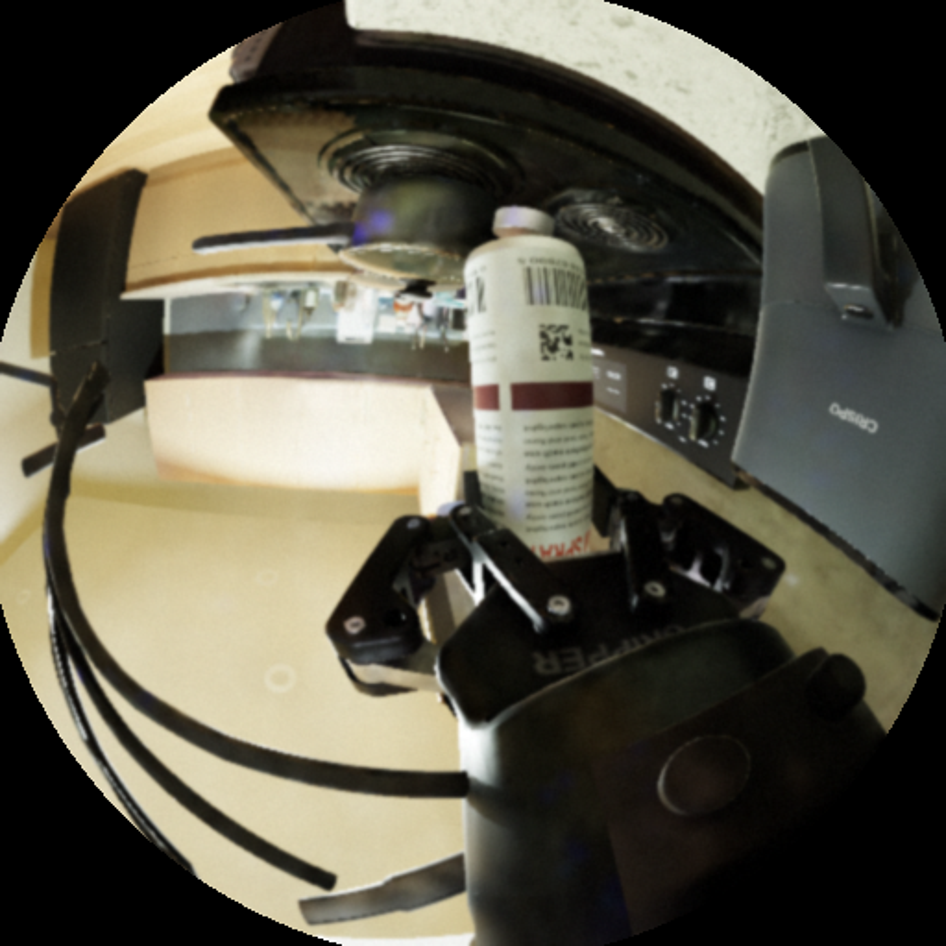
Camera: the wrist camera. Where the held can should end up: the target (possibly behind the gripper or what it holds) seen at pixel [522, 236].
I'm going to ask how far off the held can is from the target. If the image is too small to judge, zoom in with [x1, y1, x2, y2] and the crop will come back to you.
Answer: [360, 160, 640, 440]
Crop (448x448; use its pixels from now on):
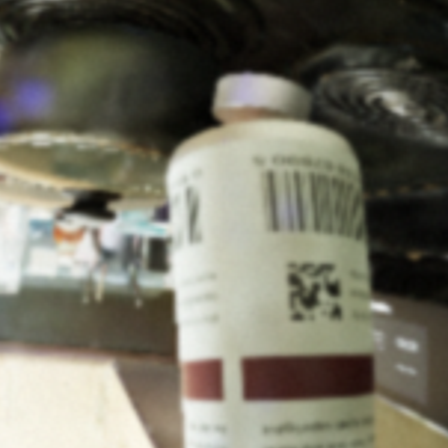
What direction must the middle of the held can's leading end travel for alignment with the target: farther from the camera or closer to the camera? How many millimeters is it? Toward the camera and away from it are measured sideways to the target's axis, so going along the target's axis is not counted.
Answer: Can't tell exactly from this view: probably between 7.0 mm closer and 6.0 mm farther. I'd look again from closer, or from another side.
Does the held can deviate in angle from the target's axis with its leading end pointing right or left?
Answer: Left
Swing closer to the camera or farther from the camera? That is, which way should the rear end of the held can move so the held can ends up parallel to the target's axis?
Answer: Farther
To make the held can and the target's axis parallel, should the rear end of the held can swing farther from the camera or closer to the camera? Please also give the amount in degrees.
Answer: Farther, 8°
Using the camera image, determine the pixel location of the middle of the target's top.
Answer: (259, 121)
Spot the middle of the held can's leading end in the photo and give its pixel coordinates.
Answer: (261, 154)
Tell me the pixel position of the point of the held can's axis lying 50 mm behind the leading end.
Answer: (275, 324)
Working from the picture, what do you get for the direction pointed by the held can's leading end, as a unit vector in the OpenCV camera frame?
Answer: [-0.07, -0.97, -0.25]
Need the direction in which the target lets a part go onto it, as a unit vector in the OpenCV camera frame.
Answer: [0.15, -0.91, -0.39]
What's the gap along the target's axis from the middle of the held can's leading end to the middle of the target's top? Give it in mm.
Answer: 8.5 mm
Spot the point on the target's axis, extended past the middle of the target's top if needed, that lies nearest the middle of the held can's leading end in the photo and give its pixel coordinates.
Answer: (255, 149)
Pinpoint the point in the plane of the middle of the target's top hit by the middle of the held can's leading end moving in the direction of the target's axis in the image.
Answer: (265, 127)
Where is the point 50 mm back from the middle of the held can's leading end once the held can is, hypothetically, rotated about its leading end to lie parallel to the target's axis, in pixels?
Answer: (233, 322)
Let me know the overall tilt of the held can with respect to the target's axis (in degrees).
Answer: 15°
